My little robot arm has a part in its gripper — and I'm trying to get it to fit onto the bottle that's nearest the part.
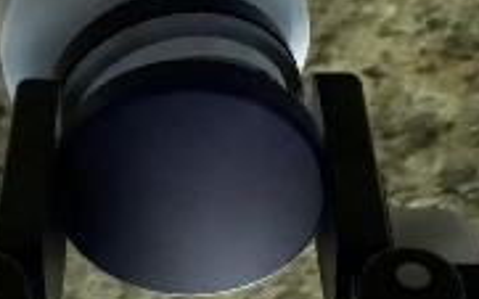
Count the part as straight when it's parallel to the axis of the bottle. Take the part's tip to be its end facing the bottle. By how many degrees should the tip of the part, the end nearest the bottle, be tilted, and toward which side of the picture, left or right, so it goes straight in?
10° to the left
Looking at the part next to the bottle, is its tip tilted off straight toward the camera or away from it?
Its tip is tilted off away from the camera.
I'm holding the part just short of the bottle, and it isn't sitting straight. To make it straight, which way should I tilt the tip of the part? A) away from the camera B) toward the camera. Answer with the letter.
B
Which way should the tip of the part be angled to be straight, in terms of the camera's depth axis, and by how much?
Toward the camera, 6°
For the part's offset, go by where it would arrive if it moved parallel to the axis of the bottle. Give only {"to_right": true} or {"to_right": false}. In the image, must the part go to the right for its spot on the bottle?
{"to_right": true}
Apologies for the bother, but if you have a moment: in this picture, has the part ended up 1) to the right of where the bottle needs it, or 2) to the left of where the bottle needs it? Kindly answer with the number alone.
2
